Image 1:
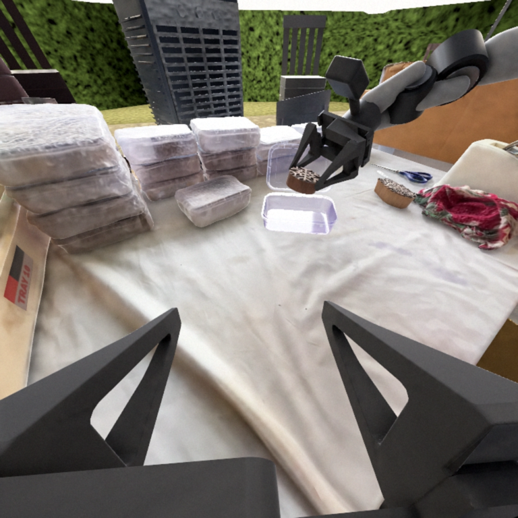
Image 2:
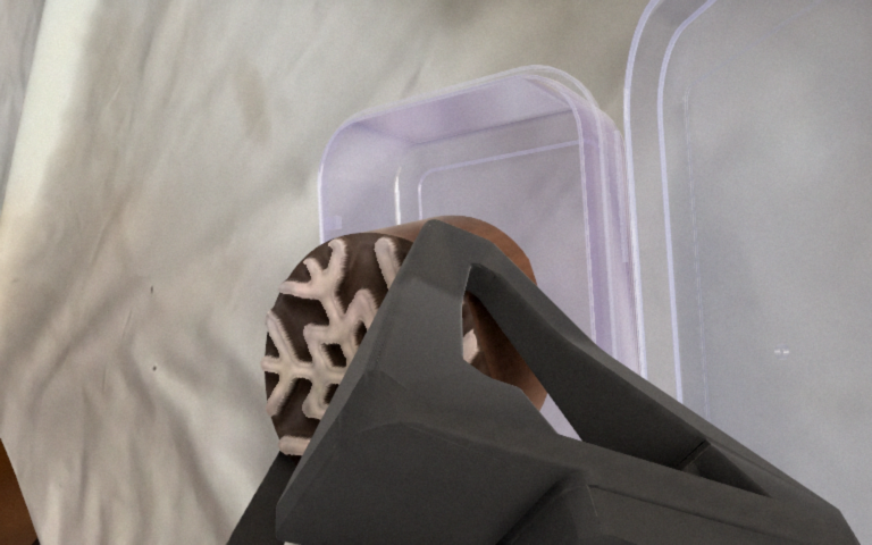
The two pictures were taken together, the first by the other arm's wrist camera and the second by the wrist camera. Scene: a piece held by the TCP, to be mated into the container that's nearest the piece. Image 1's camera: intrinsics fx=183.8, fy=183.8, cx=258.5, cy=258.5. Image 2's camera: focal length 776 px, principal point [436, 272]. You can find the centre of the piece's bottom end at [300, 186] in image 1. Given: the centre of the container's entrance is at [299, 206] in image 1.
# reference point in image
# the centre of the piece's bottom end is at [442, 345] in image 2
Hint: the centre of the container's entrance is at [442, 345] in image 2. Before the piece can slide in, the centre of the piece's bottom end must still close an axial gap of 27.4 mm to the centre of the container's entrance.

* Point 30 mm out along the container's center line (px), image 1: [302, 191]
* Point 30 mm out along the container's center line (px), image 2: [364, 355]
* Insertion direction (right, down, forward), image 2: [0.61, 0.00, 0.79]
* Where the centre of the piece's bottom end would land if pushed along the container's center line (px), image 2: [509, 337]
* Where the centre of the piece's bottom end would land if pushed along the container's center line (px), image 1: [298, 200]
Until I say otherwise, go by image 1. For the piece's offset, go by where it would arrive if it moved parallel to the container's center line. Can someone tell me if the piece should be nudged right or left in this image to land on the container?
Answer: It should be nudged right.
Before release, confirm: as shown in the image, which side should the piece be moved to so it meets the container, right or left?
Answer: Right
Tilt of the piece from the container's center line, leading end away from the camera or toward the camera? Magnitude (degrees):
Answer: Toward, 3 degrees
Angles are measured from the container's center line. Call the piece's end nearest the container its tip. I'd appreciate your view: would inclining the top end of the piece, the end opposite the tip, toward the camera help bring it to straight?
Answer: Yes
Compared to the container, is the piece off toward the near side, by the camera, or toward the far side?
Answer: Toward the far side, 20.6 mm.
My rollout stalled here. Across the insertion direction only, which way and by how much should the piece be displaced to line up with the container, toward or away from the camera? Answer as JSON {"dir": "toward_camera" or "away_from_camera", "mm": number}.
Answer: {"dir": "toward_camera", "mm": 20.6}
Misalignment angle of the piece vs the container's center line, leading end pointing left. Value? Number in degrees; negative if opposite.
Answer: 8
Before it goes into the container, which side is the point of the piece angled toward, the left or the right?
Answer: It's angled toward the left.
